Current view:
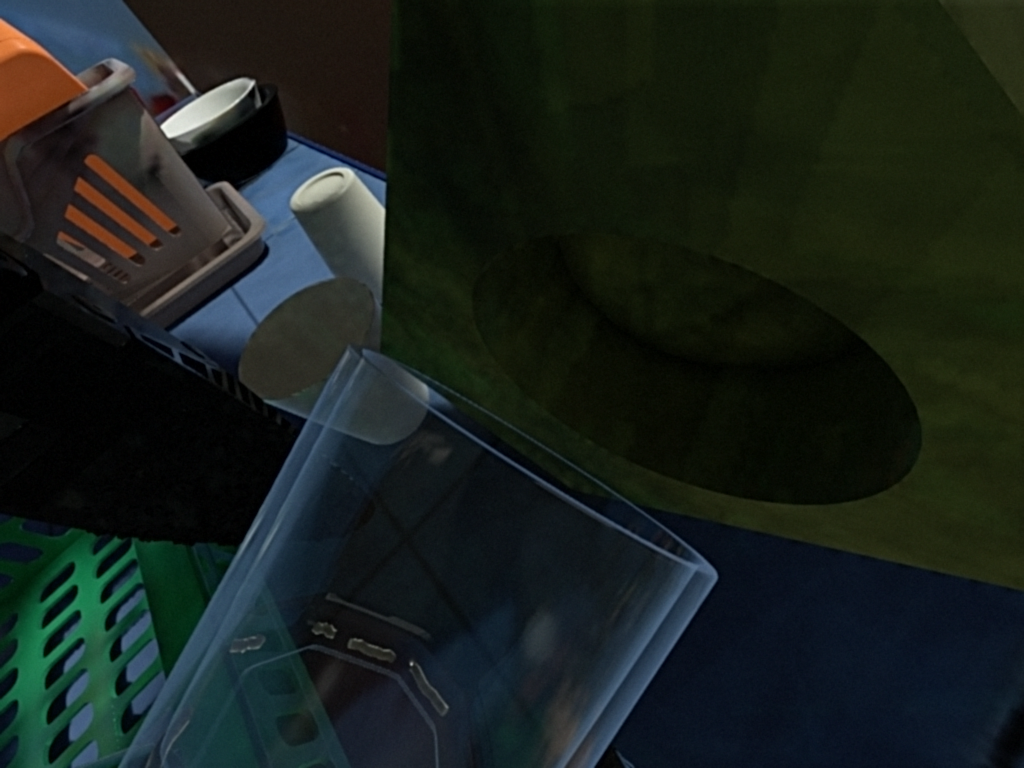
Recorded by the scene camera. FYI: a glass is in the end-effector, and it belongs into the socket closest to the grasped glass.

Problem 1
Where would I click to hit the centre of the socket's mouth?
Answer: (634, 398)

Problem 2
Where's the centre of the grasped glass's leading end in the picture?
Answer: (525, 444)

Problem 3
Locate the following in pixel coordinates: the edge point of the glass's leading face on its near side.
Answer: (481, 444)

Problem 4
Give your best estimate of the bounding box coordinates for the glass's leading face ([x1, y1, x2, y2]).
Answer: [349, 341, 718, 575]

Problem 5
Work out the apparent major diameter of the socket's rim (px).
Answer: 476

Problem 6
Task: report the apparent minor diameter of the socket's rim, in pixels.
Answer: 221

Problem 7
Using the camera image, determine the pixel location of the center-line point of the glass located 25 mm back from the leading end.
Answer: (458, 555)

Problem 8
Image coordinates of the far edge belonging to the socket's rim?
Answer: (595, 443)

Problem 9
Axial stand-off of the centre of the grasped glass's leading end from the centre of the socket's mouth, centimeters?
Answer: 1.80 cm

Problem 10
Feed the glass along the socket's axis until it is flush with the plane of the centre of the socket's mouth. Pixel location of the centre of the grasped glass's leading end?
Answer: (568, 373)

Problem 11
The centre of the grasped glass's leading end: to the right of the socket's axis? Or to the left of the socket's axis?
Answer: Left

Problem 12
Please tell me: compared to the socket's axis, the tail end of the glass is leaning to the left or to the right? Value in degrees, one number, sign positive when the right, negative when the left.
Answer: -1.8

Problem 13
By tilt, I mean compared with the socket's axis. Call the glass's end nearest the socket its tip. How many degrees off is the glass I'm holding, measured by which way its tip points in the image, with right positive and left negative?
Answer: 1.8°

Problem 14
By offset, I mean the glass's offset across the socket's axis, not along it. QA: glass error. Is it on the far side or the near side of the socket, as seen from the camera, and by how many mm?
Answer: Far side, 4.0 mm

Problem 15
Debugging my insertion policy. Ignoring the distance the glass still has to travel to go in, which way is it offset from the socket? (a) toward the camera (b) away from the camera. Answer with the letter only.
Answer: b

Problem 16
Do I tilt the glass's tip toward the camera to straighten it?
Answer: No.
